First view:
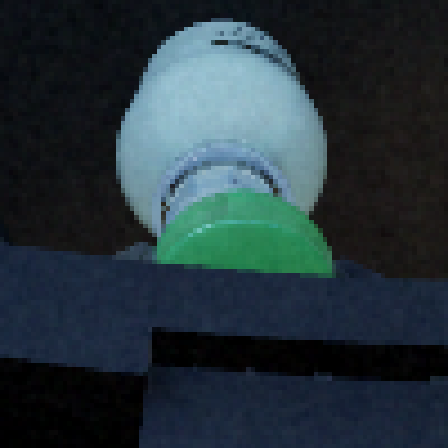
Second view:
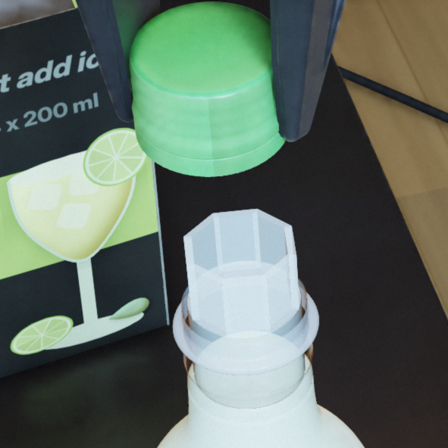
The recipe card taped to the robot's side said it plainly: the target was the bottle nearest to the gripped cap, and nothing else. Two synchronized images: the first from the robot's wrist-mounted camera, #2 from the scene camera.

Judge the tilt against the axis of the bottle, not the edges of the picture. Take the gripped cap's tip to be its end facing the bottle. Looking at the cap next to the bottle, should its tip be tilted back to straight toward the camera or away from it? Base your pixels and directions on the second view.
Its tip should be tilted back toward the camera.
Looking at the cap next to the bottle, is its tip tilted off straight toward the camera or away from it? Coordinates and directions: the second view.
Its tip is tilted off away from the camera.
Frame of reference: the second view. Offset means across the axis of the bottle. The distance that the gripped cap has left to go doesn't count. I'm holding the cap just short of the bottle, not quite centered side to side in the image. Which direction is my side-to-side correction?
Rightward.
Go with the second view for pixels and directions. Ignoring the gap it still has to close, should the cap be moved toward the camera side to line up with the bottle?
No
